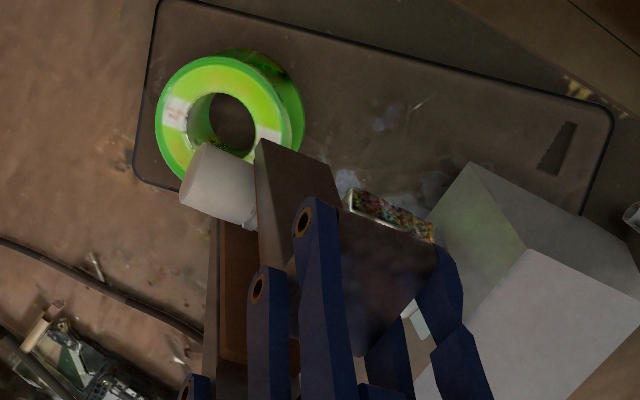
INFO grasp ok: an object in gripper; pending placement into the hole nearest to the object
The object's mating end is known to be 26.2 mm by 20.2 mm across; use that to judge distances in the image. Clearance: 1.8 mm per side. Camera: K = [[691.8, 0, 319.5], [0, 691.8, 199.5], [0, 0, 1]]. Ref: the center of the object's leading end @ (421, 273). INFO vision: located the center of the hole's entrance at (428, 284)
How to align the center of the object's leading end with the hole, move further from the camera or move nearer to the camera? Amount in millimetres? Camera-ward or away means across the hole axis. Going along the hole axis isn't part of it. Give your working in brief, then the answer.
Leading end at (421, 273), hole at (428, 284)
Gap along the axis ≈ 0.9 mm
Pushed straight in, it lands at (423, 274)
Its miss has a component of 7.6 px further from the camera
Scale that way ≈ 1.84 px/mm
Offset = 7.6 / 1.84 = 4.1 mm
So: 4.1 mm nearer

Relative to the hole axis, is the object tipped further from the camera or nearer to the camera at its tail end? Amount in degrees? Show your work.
Leading end at (421, 273)
50 mm back along its center line: (273, 211)
If it were straight, that would be at (277, 211)
The difference has a component of 3.8 px further from the camera
At about 1.2 px/mm, that's 3.8 / 1.2 = 3.2 mm
Its tail end leans asin(3.2 / 50) = 4° that way, so its leading end points nearer to the camera
So: 4° further

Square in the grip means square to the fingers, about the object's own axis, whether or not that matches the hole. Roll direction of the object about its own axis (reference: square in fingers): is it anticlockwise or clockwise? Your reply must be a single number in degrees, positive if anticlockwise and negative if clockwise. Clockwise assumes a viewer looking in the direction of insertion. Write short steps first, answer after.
Across its leading end, its midline runs from (404, 288) to (439, 257)
Square in the fingers, that would run from (405, 293) to (438, 253)
So it's rolled about 11° clockwise
So: -11

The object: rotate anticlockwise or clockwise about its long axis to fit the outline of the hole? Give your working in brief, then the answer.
Across its leading end, its midline runs from (404, 288) to (439, 257)
Matched to the hole, that would run from (405, 295) to (437, 251)
So it's rolled about 17° clockwise
So: Anticlockwise
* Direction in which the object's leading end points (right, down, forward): [0.87, 0.38, 0.32]
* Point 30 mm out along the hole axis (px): (343, 248)
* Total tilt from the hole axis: 4°
